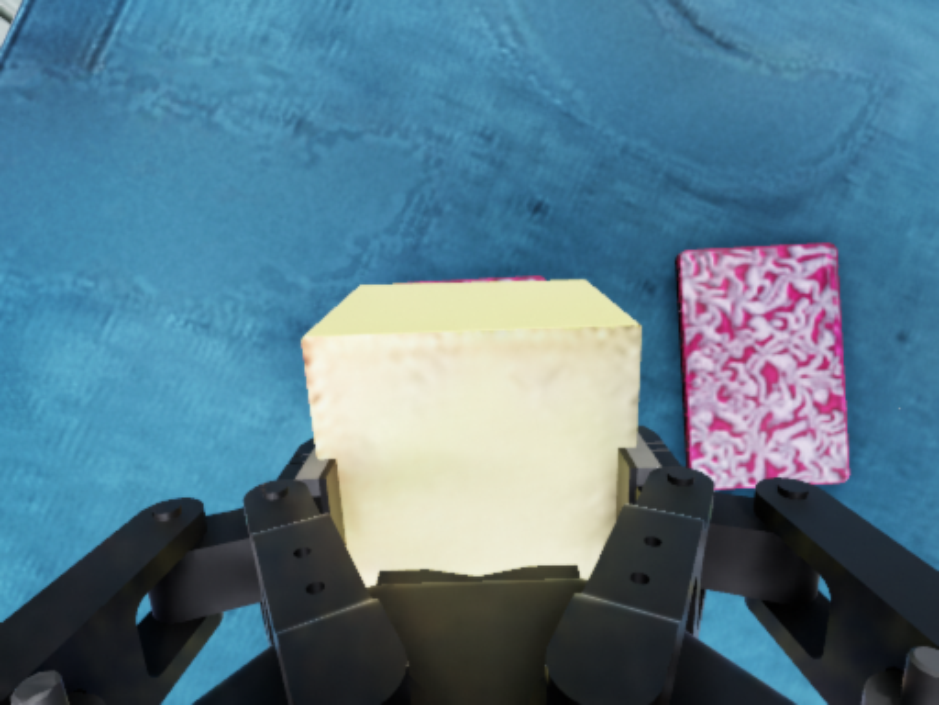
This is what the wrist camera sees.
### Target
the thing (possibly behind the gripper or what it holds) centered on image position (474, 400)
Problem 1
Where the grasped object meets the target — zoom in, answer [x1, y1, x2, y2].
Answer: [180, 140, 670, 630]
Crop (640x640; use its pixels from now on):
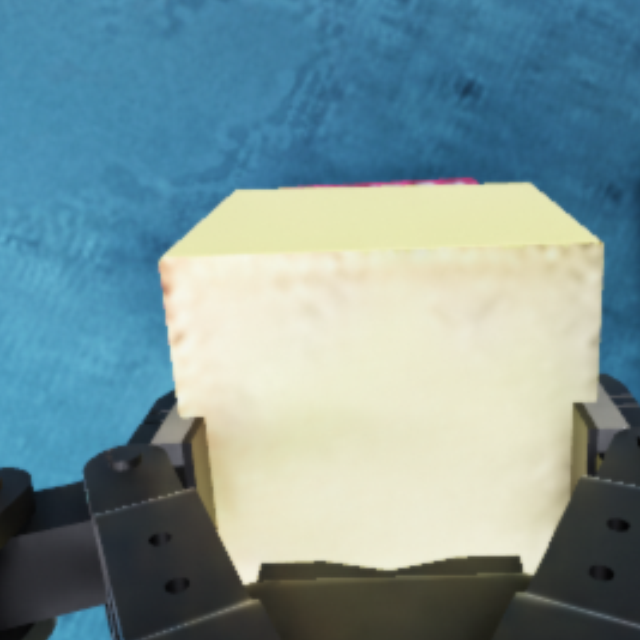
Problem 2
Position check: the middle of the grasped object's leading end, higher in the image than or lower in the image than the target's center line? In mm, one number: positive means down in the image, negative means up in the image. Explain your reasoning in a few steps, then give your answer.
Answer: Leading end at (388, 330), target at (384, 340)
Gap along the axis ≈ 17.8 mm
Pushed straight on, it lands at (387, 326)
Its miss has a component of 13.9 px up in the image
Scale that way ≈ 3.56 px/mm
Offset = 13.9 / 3.56 = 3.9 mm
=> -3.9
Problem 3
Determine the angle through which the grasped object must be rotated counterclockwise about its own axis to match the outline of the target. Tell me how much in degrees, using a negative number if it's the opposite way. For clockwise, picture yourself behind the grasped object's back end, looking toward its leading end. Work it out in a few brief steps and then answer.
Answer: Across its leading end, its midline runs from (247, 336) to (530, 324)
Matched to the target, that would run from (247, 336) to (530, 324)
So it's rolled about 0°
=> 0
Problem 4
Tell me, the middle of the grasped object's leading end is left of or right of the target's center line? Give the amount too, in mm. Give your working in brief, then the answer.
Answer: Leading end at (388, 330), target at (384, 340)
Gap along the axis ≈ 17.8 mm
Pushed straight on, it lands at (387, 326)
Its miss has a component of 2.9 px right
Scale that way ≈ 3.56 px/mm
Offset = 2.9 / 3.56 = 0.8 mm
=> right, 0.8 mm
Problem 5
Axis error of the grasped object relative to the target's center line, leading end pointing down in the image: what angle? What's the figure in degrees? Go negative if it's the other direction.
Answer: -16
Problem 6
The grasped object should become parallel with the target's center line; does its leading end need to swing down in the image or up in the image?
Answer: down
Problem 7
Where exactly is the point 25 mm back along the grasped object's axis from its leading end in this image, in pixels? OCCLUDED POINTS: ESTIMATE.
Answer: (390, 368)
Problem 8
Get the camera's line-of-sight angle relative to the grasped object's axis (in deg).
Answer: 20°
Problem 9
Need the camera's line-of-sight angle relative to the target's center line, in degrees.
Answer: 4°
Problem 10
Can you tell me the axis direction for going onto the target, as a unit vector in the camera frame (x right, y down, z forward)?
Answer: [0.00, 0.01, 1.00]
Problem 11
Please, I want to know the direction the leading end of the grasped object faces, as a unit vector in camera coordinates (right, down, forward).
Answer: [0.00, -0.28, 0.96]
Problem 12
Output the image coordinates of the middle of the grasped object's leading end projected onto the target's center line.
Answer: (385, 345)
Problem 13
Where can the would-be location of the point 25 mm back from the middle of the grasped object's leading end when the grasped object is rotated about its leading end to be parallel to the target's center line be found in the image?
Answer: (391, 337)
